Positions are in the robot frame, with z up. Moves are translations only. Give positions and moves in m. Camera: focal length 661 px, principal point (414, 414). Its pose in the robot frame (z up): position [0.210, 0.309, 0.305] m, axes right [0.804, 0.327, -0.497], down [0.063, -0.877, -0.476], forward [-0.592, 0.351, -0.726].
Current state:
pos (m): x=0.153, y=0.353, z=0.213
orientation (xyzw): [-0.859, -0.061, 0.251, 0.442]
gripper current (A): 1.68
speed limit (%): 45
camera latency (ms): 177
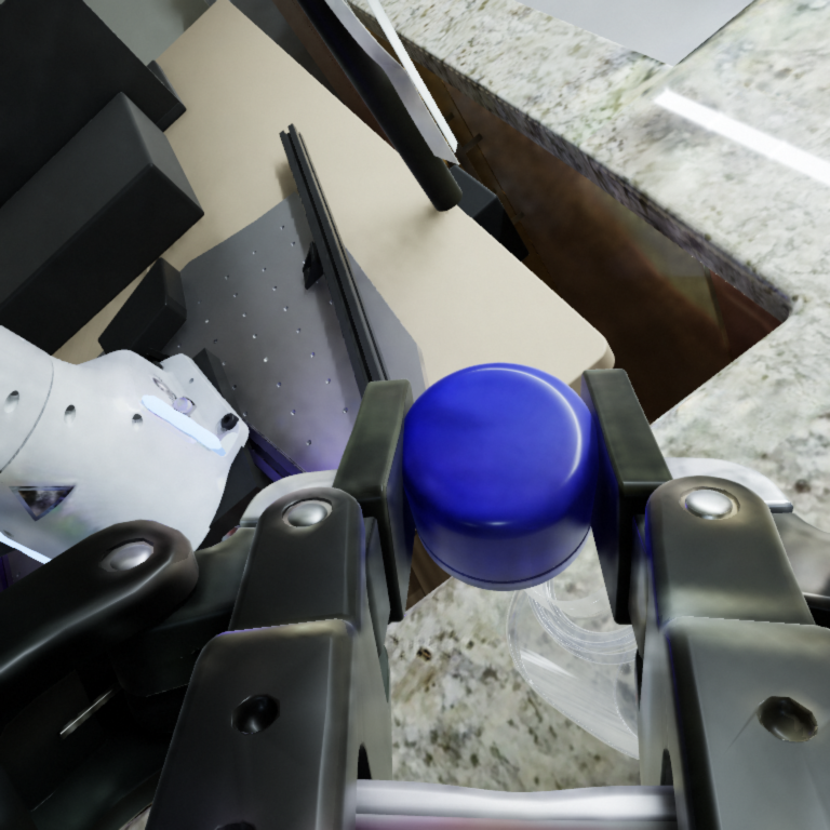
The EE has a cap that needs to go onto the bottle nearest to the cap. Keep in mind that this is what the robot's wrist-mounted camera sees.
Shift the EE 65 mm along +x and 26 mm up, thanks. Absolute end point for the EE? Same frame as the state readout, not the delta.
x=0.218, y=0.353, z=0.239

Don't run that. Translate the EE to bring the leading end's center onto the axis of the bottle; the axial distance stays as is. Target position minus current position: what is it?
x=0.001, y=0.003, z=0.000
